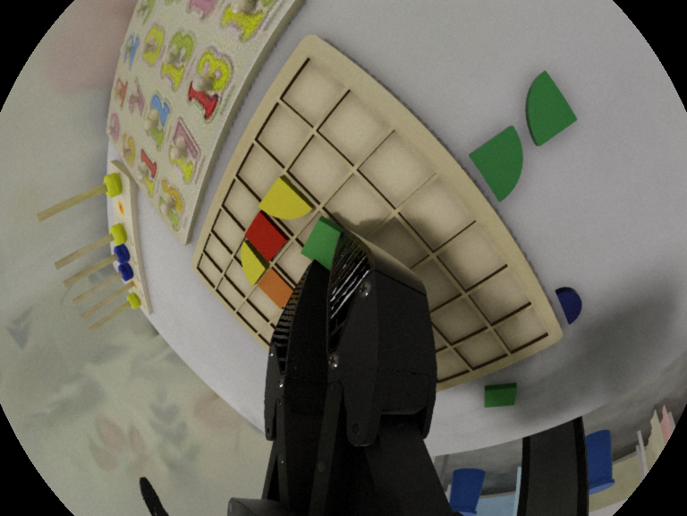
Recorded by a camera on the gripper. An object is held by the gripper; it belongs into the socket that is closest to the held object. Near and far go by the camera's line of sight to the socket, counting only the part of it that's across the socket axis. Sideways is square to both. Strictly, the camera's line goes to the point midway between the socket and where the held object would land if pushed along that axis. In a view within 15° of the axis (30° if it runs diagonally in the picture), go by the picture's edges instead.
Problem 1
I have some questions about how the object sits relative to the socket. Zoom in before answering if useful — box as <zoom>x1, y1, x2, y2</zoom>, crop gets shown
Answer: <zoom>270, 180, 410, 320</zoom>
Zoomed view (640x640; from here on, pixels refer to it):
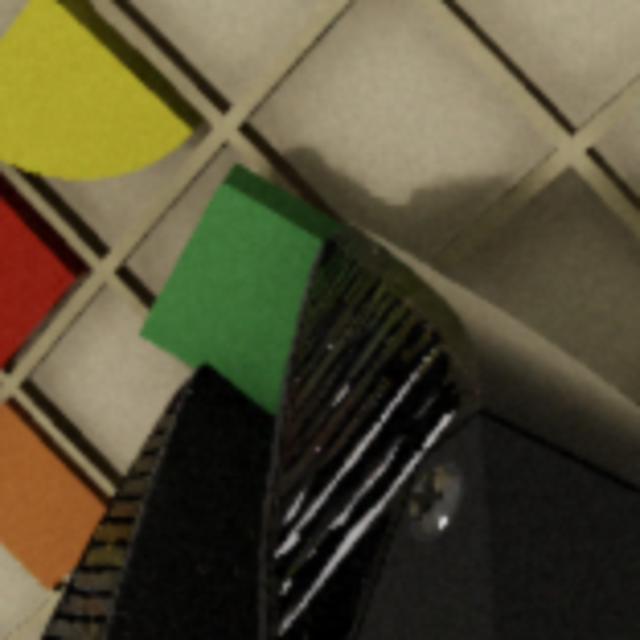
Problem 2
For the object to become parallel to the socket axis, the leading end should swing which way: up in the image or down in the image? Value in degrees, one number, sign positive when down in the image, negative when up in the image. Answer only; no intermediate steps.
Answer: +11
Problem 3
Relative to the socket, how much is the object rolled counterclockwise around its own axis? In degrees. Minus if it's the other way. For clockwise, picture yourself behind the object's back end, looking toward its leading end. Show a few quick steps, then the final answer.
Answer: Across its leading end, its midline runs from (190, 241) to (378, 352)
Matched to the socket, that would run from (200, 227) to (367, 364)
So it's rolled about 11° counterclockwise
Answer: +11
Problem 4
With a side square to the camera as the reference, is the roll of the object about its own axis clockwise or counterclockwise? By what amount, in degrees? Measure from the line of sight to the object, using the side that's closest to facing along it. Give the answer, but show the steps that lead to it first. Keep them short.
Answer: Across its leading end, its midline runs from (190, 241) to (378, 352)
Square to the camera, that would run from (188, 246) to (381, 347)
So it's rolled about 4° clockwise
Answer: 4 degrees clockwise
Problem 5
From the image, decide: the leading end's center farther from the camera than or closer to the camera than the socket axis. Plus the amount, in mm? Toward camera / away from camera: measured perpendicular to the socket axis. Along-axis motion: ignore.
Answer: 8.2 mm closer
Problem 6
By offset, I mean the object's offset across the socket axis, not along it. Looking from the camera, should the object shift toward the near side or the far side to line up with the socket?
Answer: Far side
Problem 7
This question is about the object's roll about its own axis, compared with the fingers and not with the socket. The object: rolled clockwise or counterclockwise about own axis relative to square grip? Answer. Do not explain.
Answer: counterclockwise
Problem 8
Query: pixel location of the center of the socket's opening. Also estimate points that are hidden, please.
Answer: (240, 286)
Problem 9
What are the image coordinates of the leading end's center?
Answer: (285, 297)
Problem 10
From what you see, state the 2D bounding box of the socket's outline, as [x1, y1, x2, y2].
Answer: [111, 138, 385, 419]
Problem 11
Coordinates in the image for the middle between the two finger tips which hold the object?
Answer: (300, 308)
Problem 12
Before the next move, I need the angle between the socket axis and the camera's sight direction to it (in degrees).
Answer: 37
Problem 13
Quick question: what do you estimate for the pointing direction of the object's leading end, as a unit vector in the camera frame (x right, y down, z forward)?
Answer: [0.25, -0.59, 0.77]
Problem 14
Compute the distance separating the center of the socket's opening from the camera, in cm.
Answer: 15.1 cm
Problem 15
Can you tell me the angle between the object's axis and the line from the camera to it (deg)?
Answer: 38
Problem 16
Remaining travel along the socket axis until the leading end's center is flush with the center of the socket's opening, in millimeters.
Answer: 5.7 mm
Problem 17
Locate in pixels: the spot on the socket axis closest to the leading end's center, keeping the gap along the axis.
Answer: (219, 304)
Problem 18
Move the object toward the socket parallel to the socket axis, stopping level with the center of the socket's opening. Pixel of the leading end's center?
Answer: (304, 278)
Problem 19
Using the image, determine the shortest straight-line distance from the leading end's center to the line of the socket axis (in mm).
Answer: 9.4
